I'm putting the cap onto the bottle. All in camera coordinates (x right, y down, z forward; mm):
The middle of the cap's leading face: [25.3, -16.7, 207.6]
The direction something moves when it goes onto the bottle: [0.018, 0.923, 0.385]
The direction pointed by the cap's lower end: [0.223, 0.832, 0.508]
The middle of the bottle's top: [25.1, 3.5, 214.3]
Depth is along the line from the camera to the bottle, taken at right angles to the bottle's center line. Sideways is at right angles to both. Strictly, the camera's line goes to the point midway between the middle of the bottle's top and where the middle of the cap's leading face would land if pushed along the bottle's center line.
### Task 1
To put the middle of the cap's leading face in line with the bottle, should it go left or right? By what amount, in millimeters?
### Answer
left, 0.4 mm
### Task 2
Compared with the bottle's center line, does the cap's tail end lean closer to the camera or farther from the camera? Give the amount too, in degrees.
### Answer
closer, 10°
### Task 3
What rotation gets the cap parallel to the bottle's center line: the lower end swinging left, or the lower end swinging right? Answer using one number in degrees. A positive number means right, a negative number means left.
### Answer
-11
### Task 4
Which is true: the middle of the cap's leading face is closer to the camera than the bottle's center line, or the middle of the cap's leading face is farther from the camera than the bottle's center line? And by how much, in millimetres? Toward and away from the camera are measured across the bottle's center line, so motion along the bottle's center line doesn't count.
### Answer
farther, 1.6 mm
